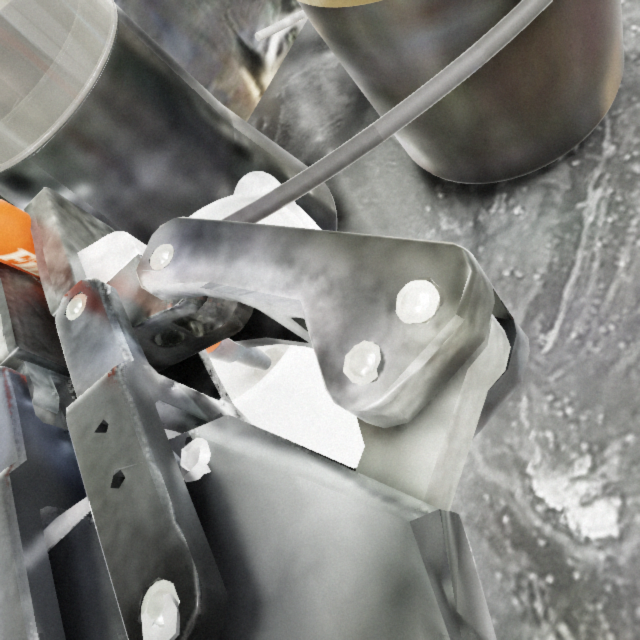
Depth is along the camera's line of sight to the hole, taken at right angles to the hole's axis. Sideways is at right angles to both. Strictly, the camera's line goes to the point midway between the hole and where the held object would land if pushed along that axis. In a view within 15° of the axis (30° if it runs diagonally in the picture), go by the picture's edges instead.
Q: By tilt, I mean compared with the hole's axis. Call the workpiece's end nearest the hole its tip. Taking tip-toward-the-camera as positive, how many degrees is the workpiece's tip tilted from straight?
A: -4.7 degrees

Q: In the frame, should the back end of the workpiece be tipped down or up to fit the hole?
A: up
